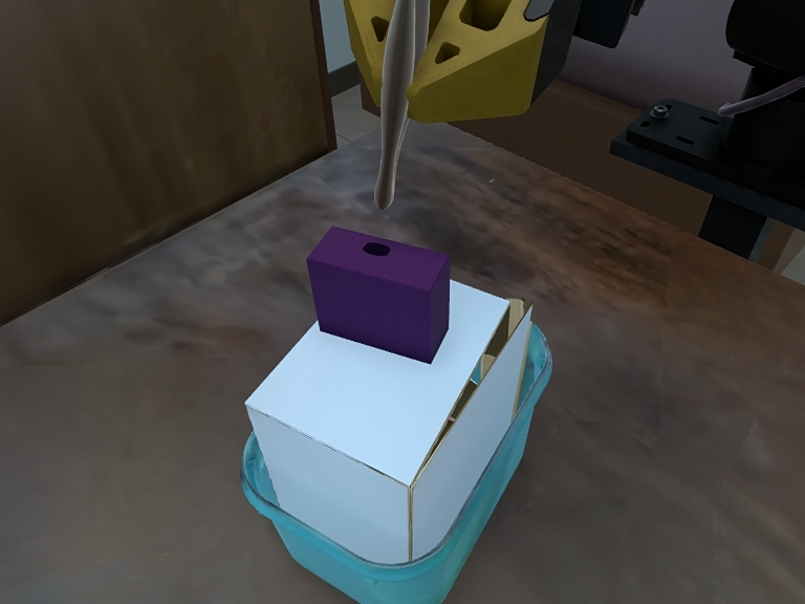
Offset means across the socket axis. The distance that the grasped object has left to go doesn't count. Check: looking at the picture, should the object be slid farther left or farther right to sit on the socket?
Farther left
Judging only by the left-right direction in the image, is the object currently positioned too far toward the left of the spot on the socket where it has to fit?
No
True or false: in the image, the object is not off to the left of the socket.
True
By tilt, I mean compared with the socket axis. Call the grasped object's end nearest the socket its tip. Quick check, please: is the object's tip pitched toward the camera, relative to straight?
No
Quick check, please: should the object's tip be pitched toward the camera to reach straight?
Yes
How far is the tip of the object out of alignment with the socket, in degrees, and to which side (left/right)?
10 degrees, left
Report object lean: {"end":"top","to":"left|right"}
{"end":"top","to":"right"}
